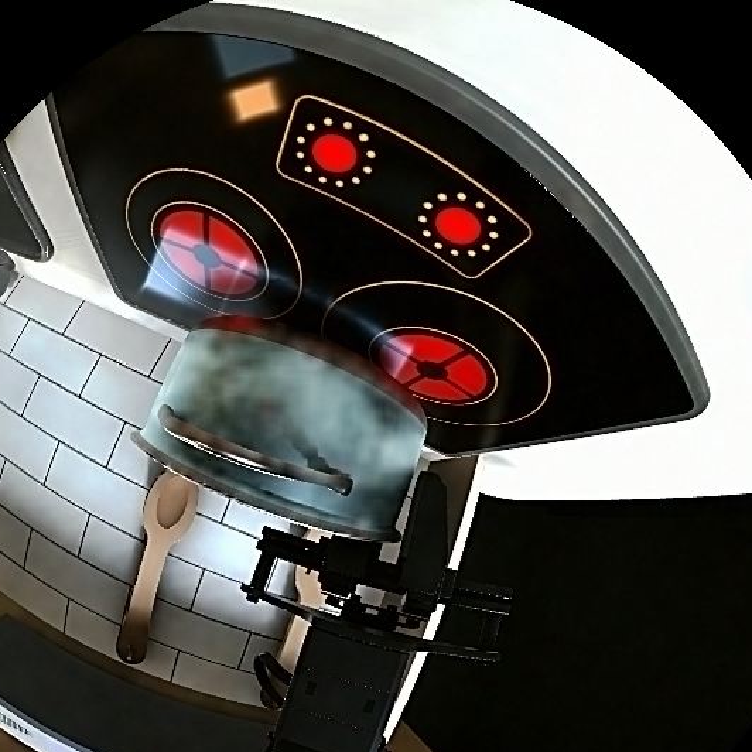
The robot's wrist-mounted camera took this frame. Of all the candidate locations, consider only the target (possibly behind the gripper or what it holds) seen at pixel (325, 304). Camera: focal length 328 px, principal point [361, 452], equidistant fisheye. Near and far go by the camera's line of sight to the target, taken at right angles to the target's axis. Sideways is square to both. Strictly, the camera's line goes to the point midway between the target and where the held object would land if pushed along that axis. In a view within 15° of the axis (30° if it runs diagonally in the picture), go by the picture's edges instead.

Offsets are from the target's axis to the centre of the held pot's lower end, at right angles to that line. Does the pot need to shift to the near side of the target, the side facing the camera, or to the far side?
near

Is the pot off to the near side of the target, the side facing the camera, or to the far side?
far

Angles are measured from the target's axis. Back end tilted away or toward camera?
away

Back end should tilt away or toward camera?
toward

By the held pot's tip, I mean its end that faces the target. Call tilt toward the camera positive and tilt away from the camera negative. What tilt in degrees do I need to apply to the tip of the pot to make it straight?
-9°

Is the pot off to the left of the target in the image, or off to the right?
It's off to the right.

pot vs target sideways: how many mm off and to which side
8.0 mm, right
